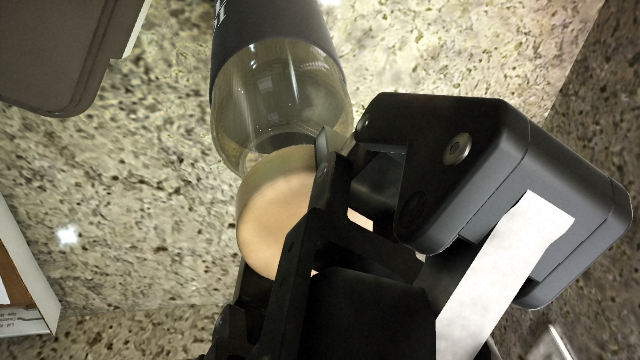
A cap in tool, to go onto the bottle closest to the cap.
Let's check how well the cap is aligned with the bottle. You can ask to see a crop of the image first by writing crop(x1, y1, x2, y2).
crop(200, 90, 380, 270)
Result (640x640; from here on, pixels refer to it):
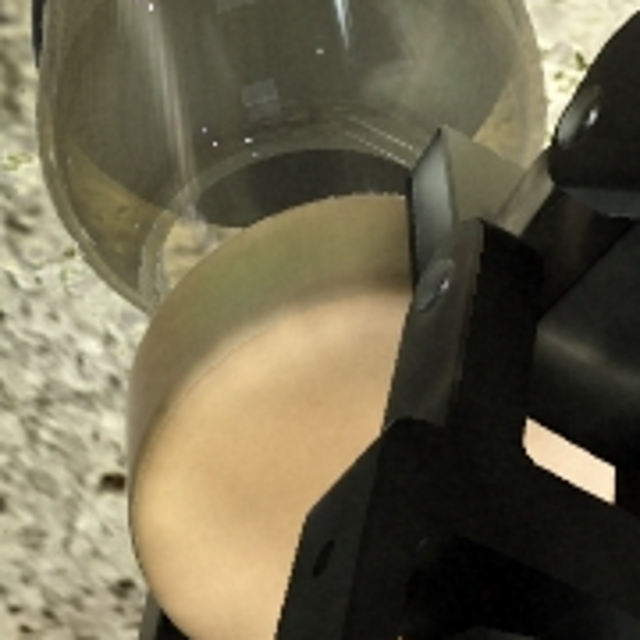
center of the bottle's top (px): (315, 277)
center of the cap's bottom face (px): (356, 394)
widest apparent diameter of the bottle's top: 350 px
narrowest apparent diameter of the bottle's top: 265 px
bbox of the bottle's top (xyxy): [139, 135, 488, 400]
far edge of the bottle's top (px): (335, 398)
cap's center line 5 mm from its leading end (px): (363, 420)
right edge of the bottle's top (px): (489, 251)
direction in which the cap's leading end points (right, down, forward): [-0.19, -0.50, 0.84]
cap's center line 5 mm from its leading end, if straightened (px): (361, 427)
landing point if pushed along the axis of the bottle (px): (337, 280)
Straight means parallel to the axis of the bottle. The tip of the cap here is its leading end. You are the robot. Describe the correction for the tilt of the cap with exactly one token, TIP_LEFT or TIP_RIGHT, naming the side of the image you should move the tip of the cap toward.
TIP_RIGHT
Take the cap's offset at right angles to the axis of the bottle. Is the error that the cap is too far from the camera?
Yes
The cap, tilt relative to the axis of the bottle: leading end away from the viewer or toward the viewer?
away
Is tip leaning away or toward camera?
away
